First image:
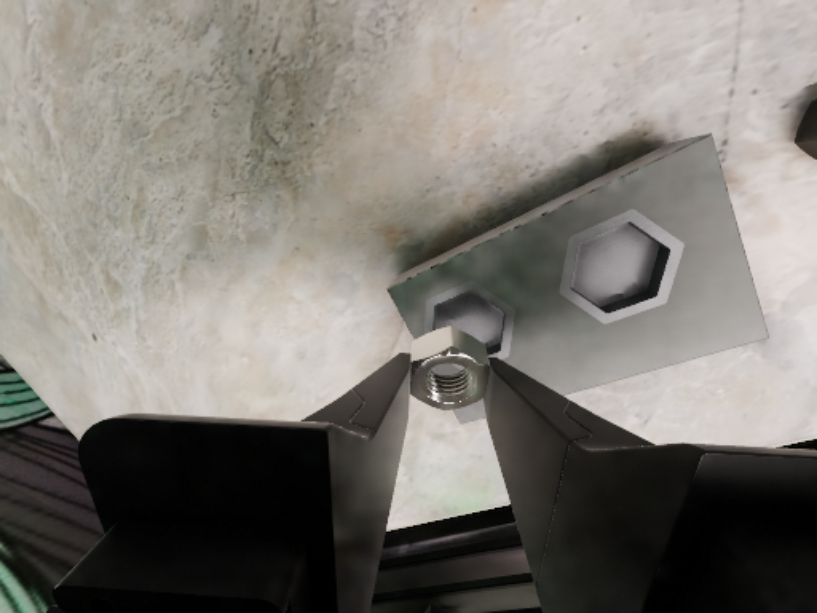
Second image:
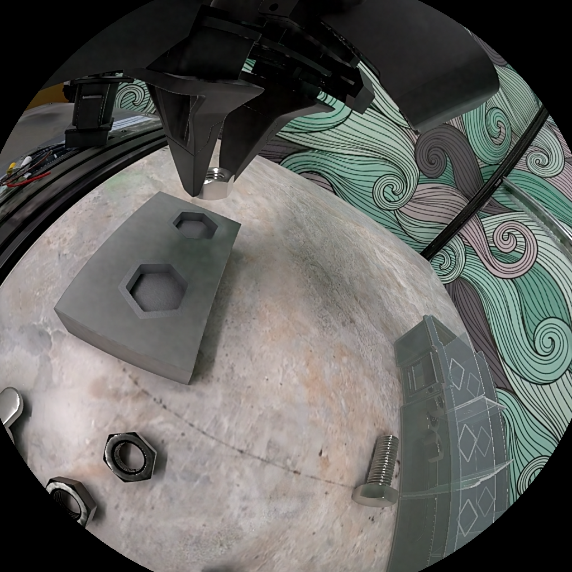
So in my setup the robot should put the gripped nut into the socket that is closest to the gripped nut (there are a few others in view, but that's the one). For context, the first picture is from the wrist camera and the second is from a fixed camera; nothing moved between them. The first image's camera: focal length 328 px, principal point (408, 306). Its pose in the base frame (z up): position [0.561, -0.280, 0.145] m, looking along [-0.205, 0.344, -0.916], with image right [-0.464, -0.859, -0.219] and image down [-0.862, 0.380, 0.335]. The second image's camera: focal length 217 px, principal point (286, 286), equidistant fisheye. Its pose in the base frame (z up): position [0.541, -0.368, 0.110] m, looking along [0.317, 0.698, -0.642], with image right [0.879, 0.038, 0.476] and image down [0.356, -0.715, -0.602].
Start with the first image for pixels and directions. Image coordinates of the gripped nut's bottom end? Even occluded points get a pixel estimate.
(446, 356)
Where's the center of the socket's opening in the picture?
(467, 328)
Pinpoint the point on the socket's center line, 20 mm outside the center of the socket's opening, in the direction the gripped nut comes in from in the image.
(464, 351)
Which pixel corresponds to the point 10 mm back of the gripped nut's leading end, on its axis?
(448, 377)
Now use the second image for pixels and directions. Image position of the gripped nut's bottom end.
(211, 191)
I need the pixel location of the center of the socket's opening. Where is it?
(195, 224)
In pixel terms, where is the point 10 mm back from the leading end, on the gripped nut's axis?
(212, 177)
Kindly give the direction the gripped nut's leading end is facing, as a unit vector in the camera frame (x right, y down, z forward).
[-0.24, 0.64, 0.74]
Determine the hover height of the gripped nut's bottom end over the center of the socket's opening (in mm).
23.5
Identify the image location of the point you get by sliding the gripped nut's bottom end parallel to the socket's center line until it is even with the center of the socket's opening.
(201, 221)
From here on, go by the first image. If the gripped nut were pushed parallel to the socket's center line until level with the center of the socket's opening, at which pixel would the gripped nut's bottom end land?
(453, 328)
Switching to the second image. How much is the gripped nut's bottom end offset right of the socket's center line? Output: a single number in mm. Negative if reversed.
3.0
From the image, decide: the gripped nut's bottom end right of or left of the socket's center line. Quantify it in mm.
3.0 mm right
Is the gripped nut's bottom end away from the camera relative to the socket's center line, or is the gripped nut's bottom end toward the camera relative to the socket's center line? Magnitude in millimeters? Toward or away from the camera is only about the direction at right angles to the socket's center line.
4.7 mm away
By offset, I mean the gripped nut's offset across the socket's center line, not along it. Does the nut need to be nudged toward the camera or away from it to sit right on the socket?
Toward it
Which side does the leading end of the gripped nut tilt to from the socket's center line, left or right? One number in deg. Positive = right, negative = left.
14.9
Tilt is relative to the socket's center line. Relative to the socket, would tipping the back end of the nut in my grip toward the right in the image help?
Yes
